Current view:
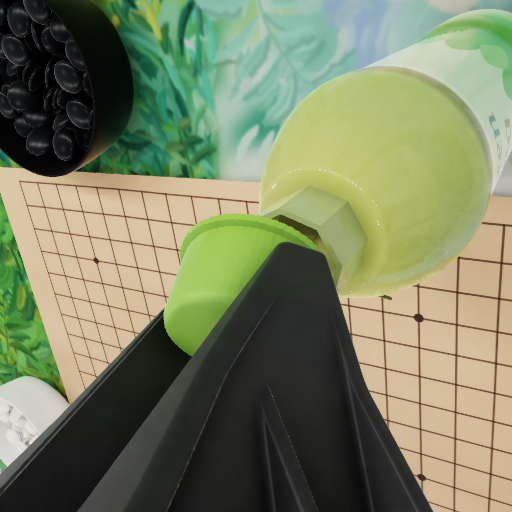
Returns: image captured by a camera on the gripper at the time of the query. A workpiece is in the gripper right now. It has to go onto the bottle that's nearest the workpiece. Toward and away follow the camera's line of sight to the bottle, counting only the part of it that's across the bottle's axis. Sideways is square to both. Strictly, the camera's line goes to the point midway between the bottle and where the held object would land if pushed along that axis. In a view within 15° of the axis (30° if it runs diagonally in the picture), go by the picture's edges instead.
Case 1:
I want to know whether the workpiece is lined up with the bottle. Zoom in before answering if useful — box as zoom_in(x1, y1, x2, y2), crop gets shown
zoom_in(100, 40, 410, 350)
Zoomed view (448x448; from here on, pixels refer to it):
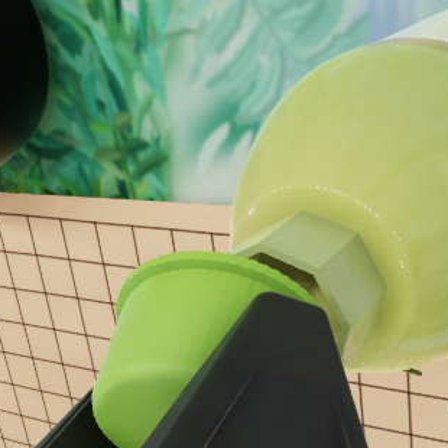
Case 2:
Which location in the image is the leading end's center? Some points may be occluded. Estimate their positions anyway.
(223, 326)
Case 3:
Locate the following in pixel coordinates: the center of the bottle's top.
(273, 321)
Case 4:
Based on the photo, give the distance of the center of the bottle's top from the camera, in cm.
13.7 cm
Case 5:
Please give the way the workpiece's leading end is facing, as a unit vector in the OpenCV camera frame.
[0.21, -0.76, 0.61]
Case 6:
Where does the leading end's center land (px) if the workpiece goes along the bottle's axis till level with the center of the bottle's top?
(255, 299)
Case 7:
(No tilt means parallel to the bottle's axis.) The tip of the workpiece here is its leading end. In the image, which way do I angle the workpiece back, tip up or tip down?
Tip down
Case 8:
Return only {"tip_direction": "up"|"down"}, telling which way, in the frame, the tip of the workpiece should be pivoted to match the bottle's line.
{"tip_direction": "down"}
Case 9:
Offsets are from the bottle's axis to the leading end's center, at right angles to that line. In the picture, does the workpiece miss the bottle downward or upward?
It misses upward in the picture.
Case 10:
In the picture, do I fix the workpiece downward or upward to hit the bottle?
Fix it downward in the picture.
